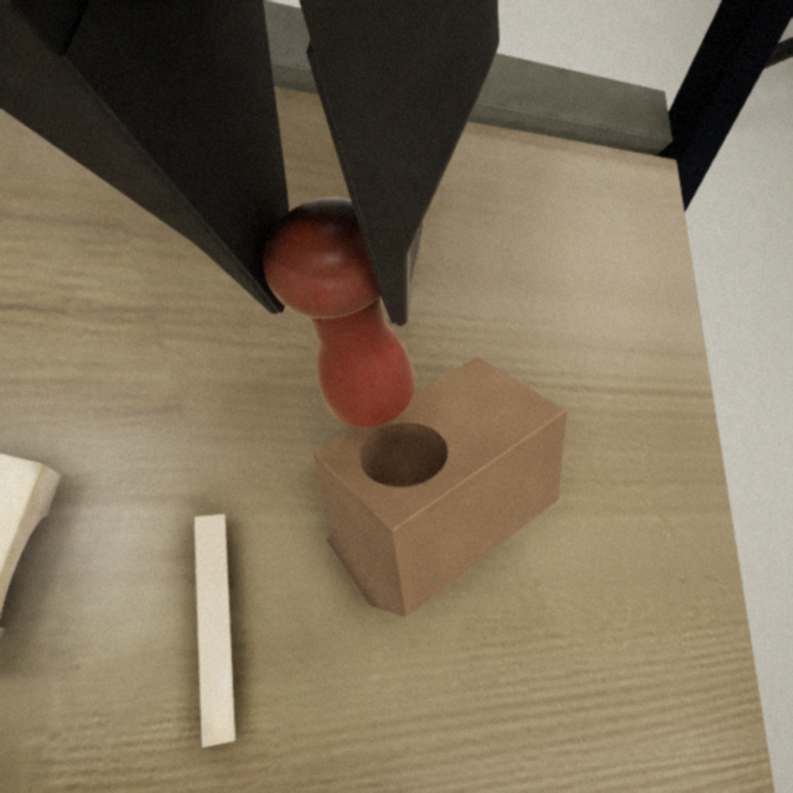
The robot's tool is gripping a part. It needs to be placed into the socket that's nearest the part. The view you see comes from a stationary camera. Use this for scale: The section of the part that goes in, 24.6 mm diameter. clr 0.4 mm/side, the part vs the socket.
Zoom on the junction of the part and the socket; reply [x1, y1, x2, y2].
[170, 50, 610, 490]
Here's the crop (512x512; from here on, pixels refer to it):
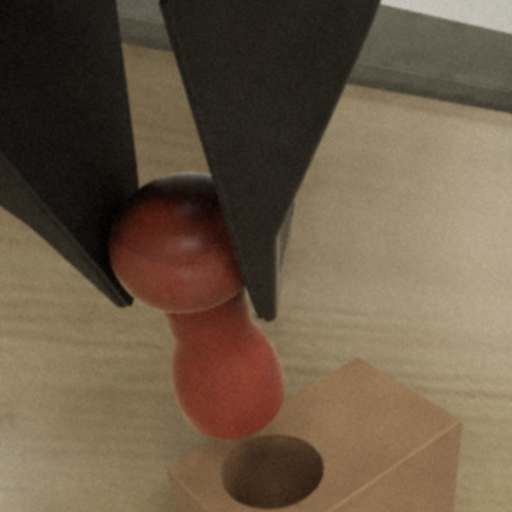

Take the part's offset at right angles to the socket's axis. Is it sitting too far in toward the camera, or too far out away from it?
Too far out away from it

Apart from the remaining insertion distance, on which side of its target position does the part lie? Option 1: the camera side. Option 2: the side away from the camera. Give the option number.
2

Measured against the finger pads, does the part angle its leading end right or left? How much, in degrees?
right, 1 deg

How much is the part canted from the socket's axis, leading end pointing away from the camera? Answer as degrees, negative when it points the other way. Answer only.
+14

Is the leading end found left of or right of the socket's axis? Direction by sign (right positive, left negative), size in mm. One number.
-6.6

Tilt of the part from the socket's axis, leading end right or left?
right

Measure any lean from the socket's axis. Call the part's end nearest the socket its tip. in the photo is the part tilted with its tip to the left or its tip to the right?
right

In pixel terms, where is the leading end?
(233, 396)

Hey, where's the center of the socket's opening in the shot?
(271, 469)

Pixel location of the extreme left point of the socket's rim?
(220, 477)

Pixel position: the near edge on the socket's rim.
(278, 508)

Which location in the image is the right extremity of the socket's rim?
(323, 462)

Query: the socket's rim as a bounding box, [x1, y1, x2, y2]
[220, 434, 323, 509]

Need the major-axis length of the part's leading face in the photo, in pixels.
106 px

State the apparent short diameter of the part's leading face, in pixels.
83 px

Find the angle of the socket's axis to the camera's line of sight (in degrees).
45 deg

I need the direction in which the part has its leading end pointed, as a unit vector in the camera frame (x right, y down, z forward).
[0.14, 0.57, 0.81]

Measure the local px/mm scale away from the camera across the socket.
2.9

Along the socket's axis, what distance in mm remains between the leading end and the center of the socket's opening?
22.2 mm

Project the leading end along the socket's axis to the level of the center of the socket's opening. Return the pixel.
(244, 465)
